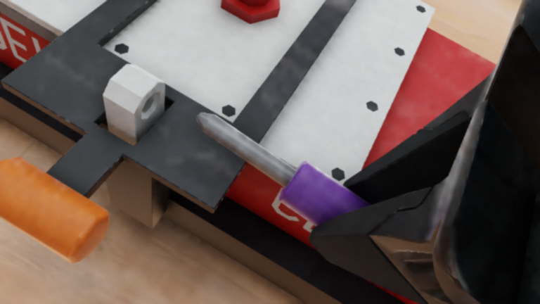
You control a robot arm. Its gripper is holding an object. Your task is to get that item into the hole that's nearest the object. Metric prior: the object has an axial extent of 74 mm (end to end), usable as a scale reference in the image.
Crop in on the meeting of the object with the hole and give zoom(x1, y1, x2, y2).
zoom(100, 10, 300, 210)
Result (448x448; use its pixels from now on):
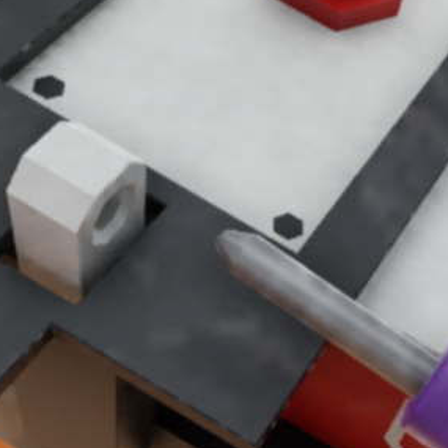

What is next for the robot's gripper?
Tilt the object's tail end 4° toward the top of the picture and 4° toward the viewer, pivoting on its leading end. Shift the object 4.8 mm toward the bottom of the picture and 6.6 mm away from the viewer. Then guide it straight in.

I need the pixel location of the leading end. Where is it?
(219, 237)

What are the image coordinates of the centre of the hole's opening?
(113, 214)

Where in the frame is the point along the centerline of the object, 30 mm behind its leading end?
(401, 361)

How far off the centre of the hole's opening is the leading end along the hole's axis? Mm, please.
16.7 mm

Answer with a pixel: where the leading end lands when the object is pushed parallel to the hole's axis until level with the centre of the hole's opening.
(116, 175)

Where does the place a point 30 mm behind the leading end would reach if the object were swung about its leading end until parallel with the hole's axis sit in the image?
(409, 349)

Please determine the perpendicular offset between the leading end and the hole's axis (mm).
8.2 mm
